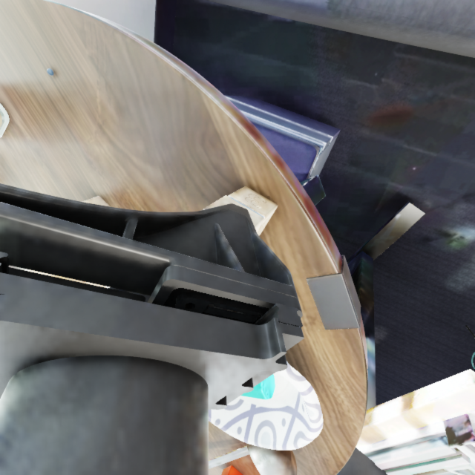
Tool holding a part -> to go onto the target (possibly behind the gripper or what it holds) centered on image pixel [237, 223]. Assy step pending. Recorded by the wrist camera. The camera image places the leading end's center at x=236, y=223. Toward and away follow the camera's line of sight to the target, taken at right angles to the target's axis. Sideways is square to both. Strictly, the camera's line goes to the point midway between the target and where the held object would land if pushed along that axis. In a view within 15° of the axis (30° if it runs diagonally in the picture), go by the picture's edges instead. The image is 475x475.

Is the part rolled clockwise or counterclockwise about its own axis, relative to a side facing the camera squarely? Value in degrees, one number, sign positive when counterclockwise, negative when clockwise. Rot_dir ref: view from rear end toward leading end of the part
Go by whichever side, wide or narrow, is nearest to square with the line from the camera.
15.9
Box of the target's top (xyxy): [213, 195, 263, 249]
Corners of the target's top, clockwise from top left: x=228, y=195, x=263, y=217, x=245, y=249, x=213, y=228
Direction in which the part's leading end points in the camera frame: [0.39, -0.44, 0.81]
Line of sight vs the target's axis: 32.7°
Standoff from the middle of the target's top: 0.6 mm
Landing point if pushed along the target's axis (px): x=237, y=222
